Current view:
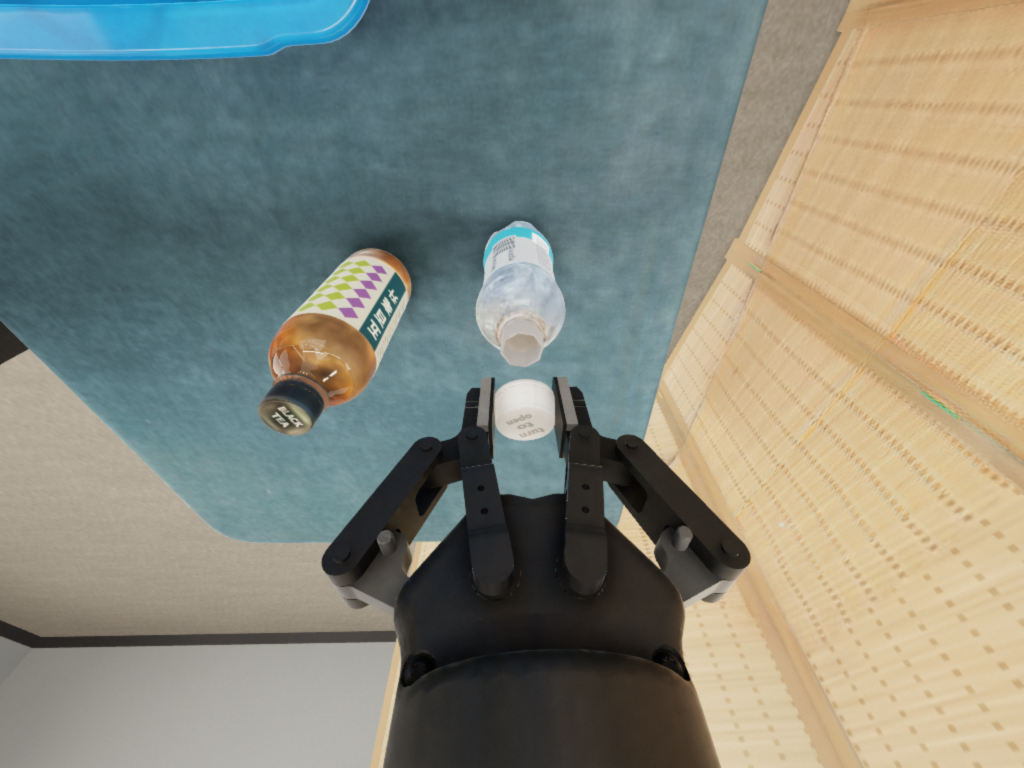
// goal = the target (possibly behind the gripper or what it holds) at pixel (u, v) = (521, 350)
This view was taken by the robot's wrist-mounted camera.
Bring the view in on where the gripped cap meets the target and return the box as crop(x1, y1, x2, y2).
crop(470, 310, 630, 470)
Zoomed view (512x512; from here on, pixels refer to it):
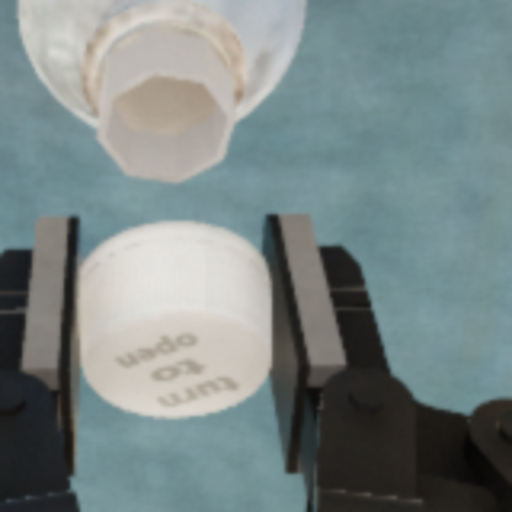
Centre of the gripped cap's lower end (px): (173, 283)
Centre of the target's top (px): (165, 128)
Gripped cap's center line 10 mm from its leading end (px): (175, 334)
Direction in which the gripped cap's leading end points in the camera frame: [-0.02, -0.76, 0.65]
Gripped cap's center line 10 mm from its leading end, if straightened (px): (175, 326)
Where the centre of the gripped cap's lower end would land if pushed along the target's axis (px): (167, 154)
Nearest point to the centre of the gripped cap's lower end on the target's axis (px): (171, 257)
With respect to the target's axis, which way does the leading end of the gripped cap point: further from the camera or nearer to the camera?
Nearer
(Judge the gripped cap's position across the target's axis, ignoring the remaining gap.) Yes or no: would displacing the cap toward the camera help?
Yes
